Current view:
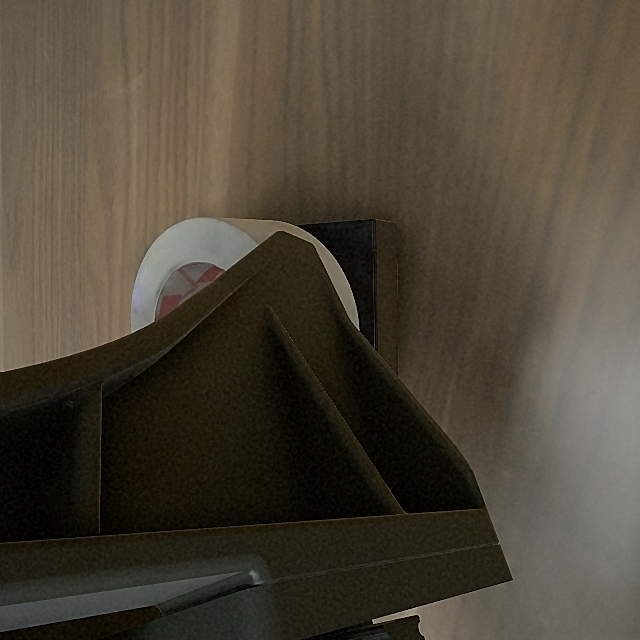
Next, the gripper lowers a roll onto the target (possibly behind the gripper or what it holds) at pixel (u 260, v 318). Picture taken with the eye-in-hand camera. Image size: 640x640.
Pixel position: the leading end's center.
(270, 326)

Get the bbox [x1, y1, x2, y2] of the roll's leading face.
[199, 221, 359, 427]

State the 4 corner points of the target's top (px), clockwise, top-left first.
(166, 234), (375, 217), (378, 423), (175, 392)

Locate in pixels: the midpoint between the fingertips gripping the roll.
(218, 309)

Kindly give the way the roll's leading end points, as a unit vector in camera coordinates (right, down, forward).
[0.57, -0.13, 0.81]

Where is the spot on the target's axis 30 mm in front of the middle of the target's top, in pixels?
(201, 328)

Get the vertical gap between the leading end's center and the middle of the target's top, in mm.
16.5 mm

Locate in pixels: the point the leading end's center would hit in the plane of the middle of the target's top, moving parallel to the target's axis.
(298, 320)

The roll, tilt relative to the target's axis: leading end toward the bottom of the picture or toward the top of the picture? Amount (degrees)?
up, 1°

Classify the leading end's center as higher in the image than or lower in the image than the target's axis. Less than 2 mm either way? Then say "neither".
lower

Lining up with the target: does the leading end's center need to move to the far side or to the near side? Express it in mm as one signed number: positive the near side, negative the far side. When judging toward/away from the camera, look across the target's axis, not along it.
-16.1

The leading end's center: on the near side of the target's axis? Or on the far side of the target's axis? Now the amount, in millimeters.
near side, 16.1 mm

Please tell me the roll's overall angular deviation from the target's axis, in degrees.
5°
